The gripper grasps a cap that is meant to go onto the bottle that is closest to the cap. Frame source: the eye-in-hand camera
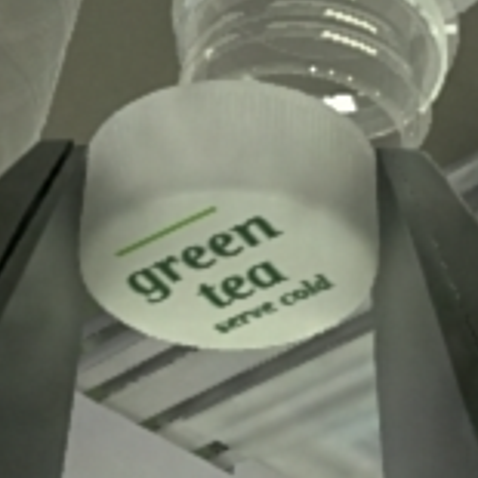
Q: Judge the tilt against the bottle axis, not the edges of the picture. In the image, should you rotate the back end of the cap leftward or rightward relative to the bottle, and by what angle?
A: Leftward, 7°
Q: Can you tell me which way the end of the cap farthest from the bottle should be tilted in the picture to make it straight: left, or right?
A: Left
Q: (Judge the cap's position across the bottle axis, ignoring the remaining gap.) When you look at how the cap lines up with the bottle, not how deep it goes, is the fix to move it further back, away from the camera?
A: No
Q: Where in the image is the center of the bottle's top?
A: (298,145)
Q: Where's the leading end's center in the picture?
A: (231,174)
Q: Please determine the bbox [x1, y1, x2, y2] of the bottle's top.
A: [183, 65, 416, 217]
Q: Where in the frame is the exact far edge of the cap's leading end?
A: (220,256)
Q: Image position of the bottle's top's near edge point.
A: (312,65)
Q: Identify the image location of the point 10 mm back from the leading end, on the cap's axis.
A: (229,254)
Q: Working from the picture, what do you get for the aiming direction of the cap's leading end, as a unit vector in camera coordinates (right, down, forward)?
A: [0.00, -0.72, 0.70]
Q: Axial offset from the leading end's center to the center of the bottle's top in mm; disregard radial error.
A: 3.1 mm
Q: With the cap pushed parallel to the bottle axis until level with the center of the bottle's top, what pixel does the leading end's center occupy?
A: (235,151)
